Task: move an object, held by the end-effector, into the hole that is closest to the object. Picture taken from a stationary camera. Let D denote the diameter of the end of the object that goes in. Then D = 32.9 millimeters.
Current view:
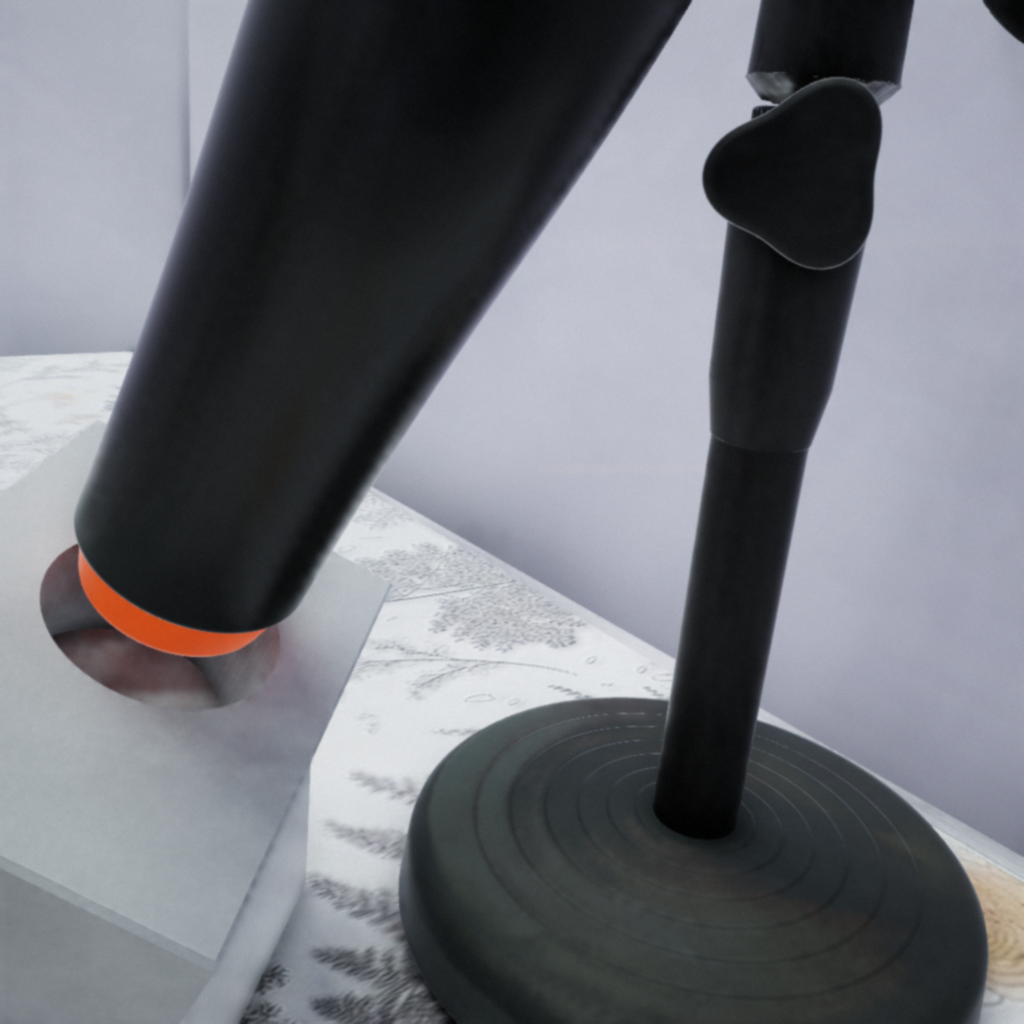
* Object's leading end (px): (173, 593)
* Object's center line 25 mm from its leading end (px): (240, 457)
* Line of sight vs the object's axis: 50.9°
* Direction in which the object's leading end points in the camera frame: [-0.50, 0.75, 0.44]
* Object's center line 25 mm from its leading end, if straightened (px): (238, 459)
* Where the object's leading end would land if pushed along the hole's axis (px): (167, 605)
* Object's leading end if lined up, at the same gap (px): (172, 603)

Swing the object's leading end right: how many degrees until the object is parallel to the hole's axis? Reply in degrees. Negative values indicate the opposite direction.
0.1

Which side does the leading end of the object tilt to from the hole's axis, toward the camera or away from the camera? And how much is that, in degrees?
1.3° toward

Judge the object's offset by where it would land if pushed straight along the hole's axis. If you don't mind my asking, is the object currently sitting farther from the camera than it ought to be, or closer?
farther

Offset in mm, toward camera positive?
-2.0 mm
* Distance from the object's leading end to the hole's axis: 2.1 mm
